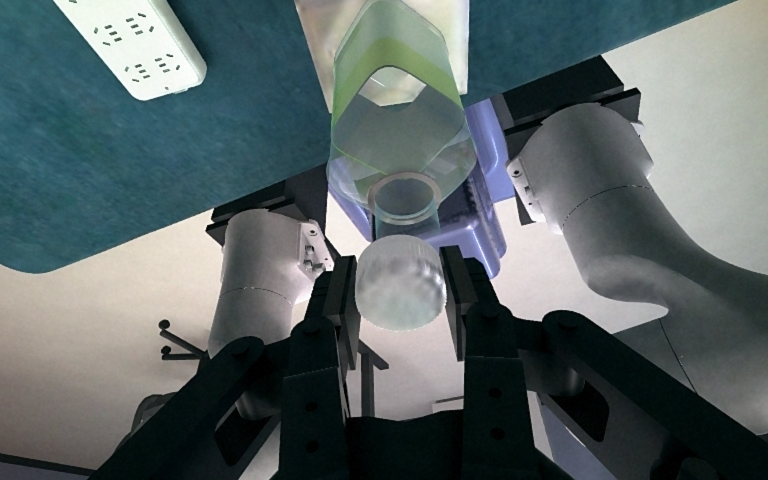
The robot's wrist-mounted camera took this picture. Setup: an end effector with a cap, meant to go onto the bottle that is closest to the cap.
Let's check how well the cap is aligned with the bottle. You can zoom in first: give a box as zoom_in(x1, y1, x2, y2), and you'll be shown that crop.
zoom_in(300, 120, 520, 340)
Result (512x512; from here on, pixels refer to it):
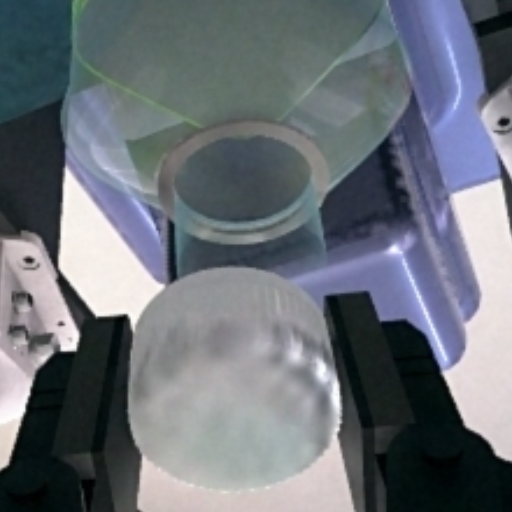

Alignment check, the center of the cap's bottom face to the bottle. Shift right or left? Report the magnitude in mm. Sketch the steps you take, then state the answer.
Leading end at (230, 346), bottle at (243, 188)
Gap along the axis ≈ 35.1 mm
Pushed straight on, it lands at (218, 192)
Its miss has a component of 25.6 px left
Scale that way ≈ 5.4 px/mm
Offset = 25.6 / 5.4 = 4.7 mm
=> Right, 4.7 mm

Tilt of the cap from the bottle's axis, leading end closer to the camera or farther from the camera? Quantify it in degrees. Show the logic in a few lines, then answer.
If it were straight, the cap would be seen about 55° from end-on
It's seen about 39° from end-on
Its tail end leans 55 - 39 = 16° closer to the camera, so its leading end points farther from the camera
=> Farther, 16 degrees

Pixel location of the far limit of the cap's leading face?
(237, 418)

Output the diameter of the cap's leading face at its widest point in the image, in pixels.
197 px

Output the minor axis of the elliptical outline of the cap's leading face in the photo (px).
153 px

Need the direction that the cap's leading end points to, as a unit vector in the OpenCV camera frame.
[-0.01, -0.58, 0.82]

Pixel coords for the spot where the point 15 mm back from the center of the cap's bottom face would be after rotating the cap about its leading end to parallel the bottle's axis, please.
(237, 427)
